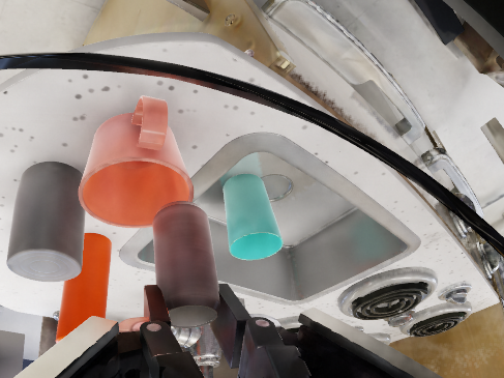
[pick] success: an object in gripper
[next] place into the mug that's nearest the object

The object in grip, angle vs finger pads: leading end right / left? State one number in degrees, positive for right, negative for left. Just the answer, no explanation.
+2
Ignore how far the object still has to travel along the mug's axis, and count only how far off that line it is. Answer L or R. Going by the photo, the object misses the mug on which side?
R
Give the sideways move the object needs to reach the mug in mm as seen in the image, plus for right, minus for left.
-21.0 mm
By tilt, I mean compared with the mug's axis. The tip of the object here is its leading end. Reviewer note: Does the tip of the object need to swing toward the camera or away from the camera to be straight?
The tip needs to swing 5° toward the camera.
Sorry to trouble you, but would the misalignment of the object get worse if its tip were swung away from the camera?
Yes
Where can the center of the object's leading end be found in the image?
(179, 216)
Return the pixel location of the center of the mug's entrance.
(136, 197)
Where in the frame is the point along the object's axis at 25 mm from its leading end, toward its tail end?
(184, 258)
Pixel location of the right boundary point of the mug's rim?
(189, 195)
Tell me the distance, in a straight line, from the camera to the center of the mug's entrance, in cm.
19.4 cm
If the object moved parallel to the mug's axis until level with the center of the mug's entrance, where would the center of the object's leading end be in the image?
(177, 198)
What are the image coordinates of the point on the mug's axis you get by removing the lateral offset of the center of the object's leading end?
(136, 215)
